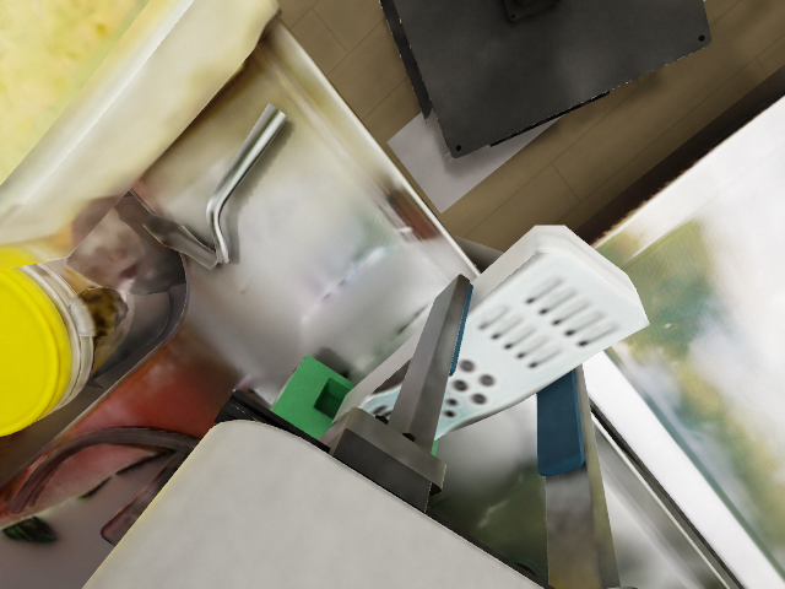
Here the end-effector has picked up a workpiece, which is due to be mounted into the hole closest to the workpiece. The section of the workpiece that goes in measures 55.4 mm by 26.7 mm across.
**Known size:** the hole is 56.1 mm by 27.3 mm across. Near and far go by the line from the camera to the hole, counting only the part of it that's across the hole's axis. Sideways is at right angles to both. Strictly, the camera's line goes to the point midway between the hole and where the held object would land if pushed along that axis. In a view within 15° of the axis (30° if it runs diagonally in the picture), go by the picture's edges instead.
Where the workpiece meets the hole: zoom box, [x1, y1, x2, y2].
[250, 189, 650, 589]
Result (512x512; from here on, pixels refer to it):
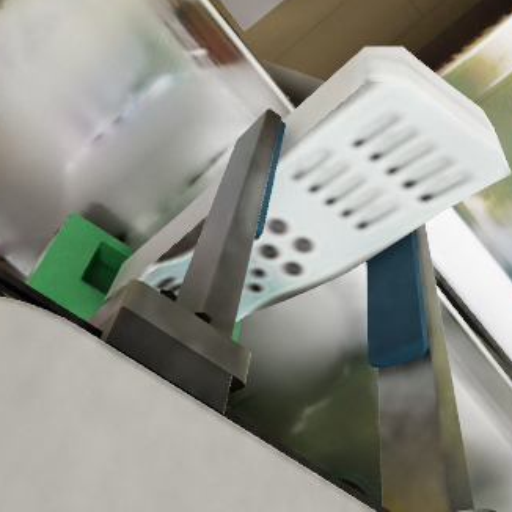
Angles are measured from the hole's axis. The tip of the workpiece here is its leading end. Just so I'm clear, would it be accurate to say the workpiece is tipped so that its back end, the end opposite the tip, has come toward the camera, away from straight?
No
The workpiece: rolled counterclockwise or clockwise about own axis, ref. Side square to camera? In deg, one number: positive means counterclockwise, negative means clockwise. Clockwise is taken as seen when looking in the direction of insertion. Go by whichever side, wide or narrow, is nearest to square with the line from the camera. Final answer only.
31
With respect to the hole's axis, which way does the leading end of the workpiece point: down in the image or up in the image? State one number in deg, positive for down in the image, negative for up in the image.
-1
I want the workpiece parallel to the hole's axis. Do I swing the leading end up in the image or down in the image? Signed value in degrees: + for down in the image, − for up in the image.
1
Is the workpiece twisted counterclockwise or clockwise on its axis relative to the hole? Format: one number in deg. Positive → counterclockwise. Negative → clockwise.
0
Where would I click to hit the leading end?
(155, 309)
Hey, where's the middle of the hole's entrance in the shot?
(134, 285)
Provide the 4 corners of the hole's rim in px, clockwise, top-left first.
(100, 239), (182, 291), (168, 333), (79, 279)
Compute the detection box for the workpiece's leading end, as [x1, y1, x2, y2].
[103, 262, 202, 358]
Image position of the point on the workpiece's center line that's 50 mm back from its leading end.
(210, 270)
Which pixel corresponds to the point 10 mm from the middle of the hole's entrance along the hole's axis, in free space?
(142, 278)
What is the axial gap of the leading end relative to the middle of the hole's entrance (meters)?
0.0061 m
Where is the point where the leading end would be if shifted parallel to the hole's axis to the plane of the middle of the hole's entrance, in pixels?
(150, 313)
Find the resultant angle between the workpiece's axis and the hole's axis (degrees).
2°
